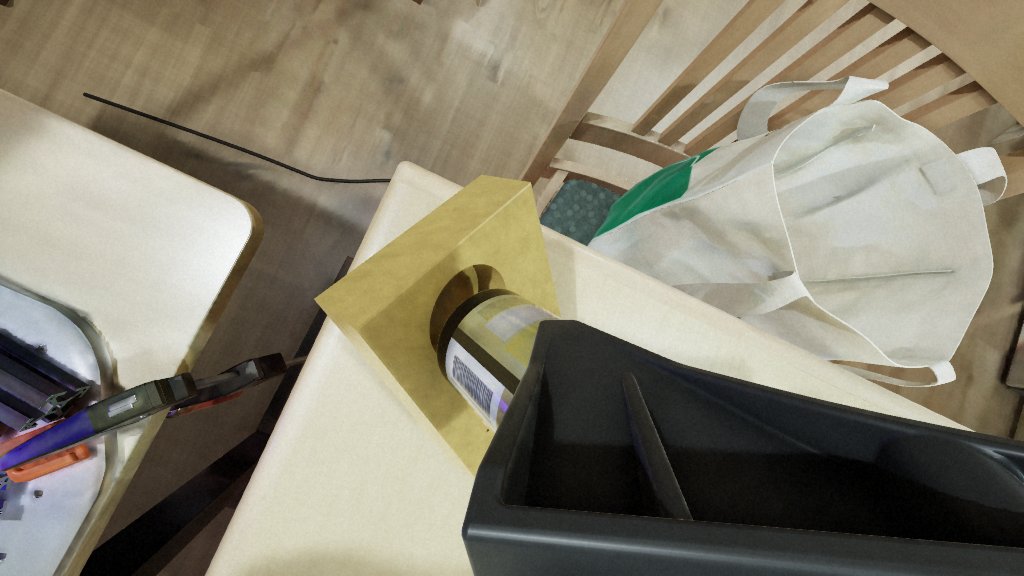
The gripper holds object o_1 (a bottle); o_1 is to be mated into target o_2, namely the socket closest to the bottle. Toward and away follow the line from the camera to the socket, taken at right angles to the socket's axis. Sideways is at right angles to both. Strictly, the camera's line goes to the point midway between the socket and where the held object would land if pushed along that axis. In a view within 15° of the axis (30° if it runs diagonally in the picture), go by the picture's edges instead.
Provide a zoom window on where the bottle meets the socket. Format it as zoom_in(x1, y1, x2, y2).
zoom_in(370, 240, 580, 450)
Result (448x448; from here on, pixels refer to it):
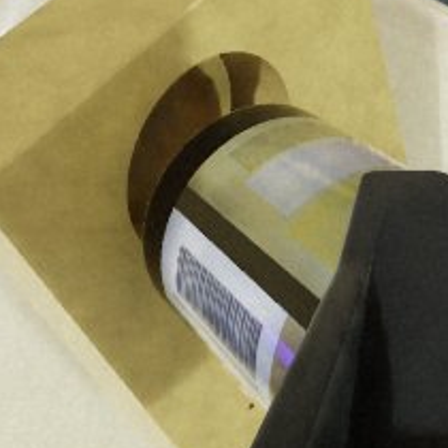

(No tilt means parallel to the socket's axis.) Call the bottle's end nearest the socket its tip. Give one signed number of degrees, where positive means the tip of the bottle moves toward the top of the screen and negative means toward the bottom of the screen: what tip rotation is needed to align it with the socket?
-7

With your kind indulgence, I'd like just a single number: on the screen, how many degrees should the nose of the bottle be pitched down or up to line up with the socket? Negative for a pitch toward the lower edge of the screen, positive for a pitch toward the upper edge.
-7°

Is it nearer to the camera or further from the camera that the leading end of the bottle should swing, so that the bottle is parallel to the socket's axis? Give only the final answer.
nearer

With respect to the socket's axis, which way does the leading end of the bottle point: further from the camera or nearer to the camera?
further

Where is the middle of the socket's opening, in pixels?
[217, 158]

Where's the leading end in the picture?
[244, 208]

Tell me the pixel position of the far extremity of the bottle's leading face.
[313, 244]

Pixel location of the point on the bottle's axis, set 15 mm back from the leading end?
[284, 241]

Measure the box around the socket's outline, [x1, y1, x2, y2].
[127, 52, 291, 261]

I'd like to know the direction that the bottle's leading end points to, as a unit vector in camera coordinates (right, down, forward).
[-0.57, -0.31, 0.76]

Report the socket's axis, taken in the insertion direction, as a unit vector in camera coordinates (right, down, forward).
[-0.75, -0.29, 0.59]

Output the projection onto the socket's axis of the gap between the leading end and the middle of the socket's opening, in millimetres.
13.9

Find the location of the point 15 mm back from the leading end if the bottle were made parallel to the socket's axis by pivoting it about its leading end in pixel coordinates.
[299, 237]

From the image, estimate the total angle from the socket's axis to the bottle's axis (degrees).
14

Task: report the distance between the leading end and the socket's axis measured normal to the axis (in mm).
6.9
